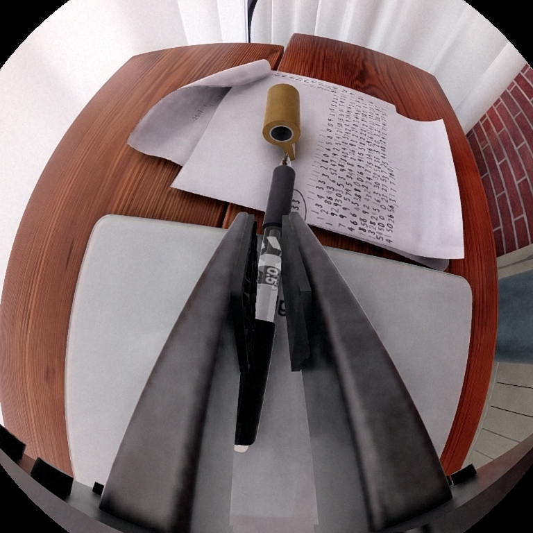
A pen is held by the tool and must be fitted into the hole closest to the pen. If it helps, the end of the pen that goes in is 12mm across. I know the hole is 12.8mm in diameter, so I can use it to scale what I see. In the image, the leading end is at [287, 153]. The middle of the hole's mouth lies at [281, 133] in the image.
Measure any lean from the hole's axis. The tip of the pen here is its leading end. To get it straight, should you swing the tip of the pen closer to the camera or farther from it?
closer
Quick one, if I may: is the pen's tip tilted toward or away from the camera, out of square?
Away
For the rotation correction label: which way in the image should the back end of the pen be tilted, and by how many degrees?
Right, 5°
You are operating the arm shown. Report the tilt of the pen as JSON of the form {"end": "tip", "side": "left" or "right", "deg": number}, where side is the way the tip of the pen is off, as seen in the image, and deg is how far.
{"end": "tip", "side": "right", "deg": 5}
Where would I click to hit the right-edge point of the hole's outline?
[292, 134]
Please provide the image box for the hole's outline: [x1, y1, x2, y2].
[271, 126, 291, 140]
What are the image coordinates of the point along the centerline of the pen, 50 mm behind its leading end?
[276, 225]
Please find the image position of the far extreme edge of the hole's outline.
[281, 140]
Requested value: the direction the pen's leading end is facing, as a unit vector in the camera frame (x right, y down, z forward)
[0.15, -0.92, 0.36]
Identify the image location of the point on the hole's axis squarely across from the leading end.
[280, 152]
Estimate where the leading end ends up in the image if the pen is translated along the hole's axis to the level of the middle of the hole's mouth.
[287, 134]
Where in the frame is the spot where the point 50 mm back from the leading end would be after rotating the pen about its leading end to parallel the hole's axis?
[284, 233]
